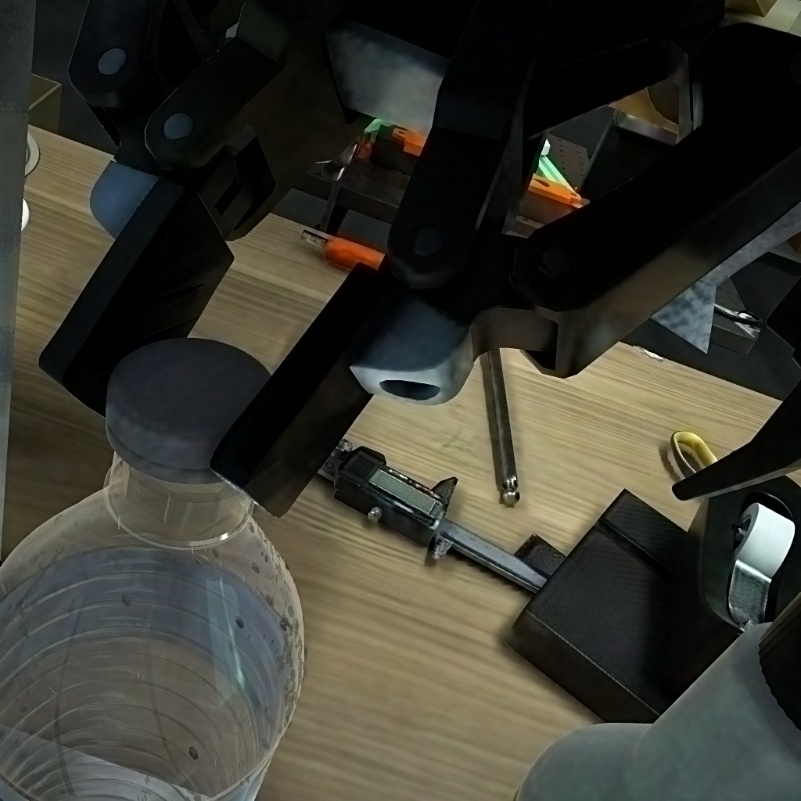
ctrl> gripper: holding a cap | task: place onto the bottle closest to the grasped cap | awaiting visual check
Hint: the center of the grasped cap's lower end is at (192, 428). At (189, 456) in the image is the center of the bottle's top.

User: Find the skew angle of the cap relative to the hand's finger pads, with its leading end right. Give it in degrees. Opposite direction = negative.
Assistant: -1
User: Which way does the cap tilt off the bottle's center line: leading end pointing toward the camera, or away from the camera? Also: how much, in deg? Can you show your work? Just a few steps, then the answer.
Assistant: If it were straight, the cap would be seen about 51° from end-on
It's seen about 48° from end-on
Its upper end leans 51 - 48 = 3° toward the camera, so its leading end points away from the camera
Final answer: 3° away
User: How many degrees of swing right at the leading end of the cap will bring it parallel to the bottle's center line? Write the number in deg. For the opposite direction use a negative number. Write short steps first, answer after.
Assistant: Leading end at (192, 428)
10 mm back along its center line: (196, 380)
If it were straight, that would be at (203, 379)
The difference has a component of 6.6 px left
At about 6.63 px/mm, that's 6.6 / 6.63 = 1.0 mm
Its upper end leans asin(1.0 / 10) = 6° that way, so its leading end points right
Final answer: -6
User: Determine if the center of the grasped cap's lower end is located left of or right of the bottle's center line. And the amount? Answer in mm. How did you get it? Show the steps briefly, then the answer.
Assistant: Leading end at (192, 428), bottle at (189, 456)
Gap along the axis ≈ 7.5 mm
Pushed straight on, it lands at (184, 461)
Its miss has a component of 3.5 px left
Scale that way ≈ 6.11 px/mm
Offset = 3.5 / 6.11 = 0.6 mm
Final answer: 0.6 mm left
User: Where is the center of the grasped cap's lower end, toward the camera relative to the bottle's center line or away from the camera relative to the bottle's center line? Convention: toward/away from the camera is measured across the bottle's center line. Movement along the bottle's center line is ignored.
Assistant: Toward
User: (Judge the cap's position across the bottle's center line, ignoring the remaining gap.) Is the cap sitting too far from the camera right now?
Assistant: No
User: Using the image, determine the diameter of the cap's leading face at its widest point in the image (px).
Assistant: 168
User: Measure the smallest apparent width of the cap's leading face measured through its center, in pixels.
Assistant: 109
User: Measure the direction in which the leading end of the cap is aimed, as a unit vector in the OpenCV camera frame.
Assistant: [-0.22, 0.76, 0.61]
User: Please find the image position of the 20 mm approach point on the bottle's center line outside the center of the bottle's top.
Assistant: (211, 362)
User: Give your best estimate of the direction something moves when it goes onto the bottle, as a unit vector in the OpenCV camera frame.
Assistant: [-0.32, 0.77, 0.55]
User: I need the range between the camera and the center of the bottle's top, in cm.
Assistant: 14.2 cm
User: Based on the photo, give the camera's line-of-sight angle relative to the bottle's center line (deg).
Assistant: 49
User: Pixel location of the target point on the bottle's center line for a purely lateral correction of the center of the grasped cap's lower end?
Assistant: (197, 423)
